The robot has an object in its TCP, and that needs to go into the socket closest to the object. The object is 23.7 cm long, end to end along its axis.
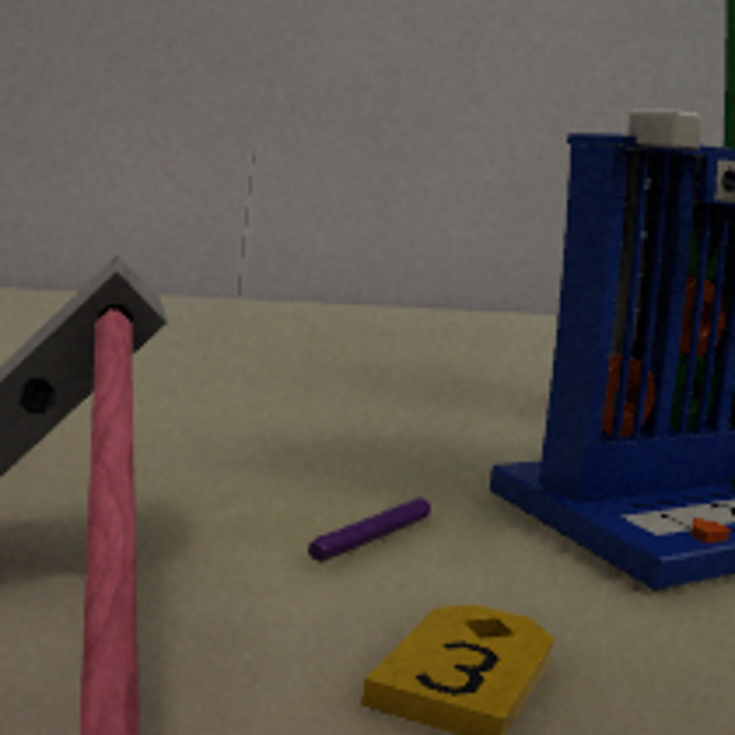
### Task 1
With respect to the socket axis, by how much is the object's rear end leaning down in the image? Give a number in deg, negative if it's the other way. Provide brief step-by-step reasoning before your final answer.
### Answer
Leading end at (113, 315)
50 mm back along its center line: (112, 424)
If it were straight, that would be at (111, 352)
The difference has a component of 75.4 px down in the image
At about 4.52 px/mm, that's 75.4 / 4.52 = 16.7 mm
Its rear end leans asin(16.7 / 50) = 20° that way, so its leading end points up in the image
Final answer: +20
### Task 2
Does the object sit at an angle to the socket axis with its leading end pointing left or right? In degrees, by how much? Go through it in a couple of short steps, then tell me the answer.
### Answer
Leading end at (113, 315)
50 mm back along its center line: (112, 424)
If it were straight, that would be at (111, 352)
The difference has a component of 0.8 px right
At about 4.65 px/mm, that's 0.8 / 4.65 = 0.2 mm
Its rear end leans asin(0.2 / 50) = 0° that way
Final answer: 0 deg
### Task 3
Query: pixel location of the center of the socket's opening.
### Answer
(115, 322)
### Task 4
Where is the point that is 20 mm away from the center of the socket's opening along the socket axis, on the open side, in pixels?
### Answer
(114, 336)
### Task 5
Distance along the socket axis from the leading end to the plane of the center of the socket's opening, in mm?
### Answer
Can't tell exactly from nearly end-on: about 0 to 6 mm. A look from the side would settle it.
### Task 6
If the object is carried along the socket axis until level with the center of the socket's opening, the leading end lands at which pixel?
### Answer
(113, 314)
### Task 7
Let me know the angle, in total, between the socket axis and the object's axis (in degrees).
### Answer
20 deg
